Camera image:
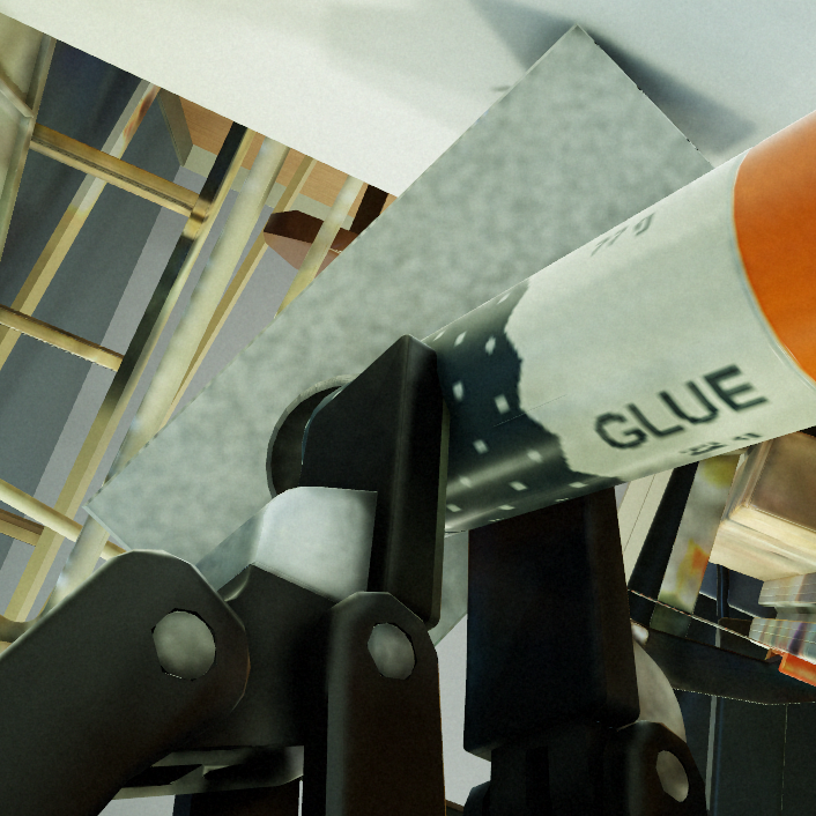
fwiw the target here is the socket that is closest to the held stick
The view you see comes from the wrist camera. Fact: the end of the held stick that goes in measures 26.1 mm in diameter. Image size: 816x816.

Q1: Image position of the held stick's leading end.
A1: (375, 467)
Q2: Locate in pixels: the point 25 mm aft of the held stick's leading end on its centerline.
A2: (481, 418)
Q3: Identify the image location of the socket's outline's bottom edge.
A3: (359, 559)
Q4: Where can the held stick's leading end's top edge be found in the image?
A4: (362, 385)
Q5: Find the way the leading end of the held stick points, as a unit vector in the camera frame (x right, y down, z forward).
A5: [-0.57, 0.28, 0.78]
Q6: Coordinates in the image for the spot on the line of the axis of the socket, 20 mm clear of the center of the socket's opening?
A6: (367, 467)
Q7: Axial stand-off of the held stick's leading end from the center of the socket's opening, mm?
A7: Unclear from nearly end-on: about 12 to 29 mm. A side view would settle it.
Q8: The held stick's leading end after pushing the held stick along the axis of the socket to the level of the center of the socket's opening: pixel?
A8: (366, 466)
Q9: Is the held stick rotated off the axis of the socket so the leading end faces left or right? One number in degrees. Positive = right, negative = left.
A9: -29
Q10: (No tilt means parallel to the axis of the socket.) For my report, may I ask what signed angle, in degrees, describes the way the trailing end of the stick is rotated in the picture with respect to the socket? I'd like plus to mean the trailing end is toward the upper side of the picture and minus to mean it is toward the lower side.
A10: +15°
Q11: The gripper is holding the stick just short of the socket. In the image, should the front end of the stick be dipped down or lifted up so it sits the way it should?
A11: up
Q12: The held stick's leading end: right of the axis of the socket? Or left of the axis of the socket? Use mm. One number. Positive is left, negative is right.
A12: -1.3
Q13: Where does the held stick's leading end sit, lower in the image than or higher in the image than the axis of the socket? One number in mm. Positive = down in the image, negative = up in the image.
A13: 0.1
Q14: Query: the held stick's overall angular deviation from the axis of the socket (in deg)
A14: 33
